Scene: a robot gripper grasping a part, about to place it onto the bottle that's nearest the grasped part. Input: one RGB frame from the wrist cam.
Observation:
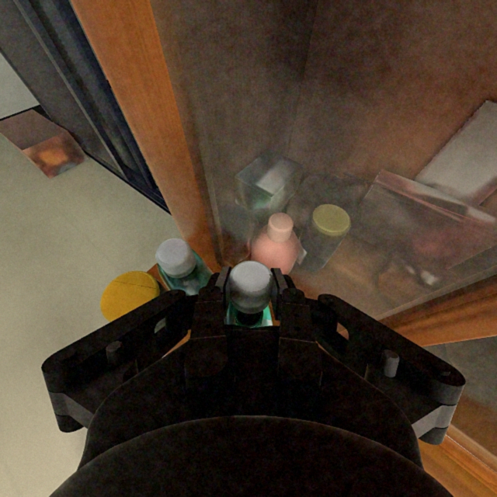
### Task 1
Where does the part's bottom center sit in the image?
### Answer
(250, 294)
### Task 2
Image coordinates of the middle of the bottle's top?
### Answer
(248, 313)
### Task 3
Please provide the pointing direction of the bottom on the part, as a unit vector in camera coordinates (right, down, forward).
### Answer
[-0.03, 0.70, 0.71]
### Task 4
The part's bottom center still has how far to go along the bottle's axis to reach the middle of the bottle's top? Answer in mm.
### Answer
Unclear from nearly end-on: probably 0 to 16 mm. A look from the side would help.
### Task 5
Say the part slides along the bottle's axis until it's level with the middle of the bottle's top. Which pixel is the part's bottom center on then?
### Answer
(250, 297)
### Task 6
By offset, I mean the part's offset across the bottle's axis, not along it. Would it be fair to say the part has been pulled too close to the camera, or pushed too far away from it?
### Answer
pushed
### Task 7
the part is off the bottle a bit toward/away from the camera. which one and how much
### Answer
away, 12.1 mm
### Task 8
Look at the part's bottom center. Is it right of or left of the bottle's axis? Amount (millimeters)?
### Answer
right, 0.3 mm
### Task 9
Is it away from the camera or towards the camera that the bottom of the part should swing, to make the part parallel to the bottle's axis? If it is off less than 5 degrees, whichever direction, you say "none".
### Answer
away
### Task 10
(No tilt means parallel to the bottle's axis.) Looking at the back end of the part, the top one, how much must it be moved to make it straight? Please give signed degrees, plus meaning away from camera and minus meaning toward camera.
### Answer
-13°
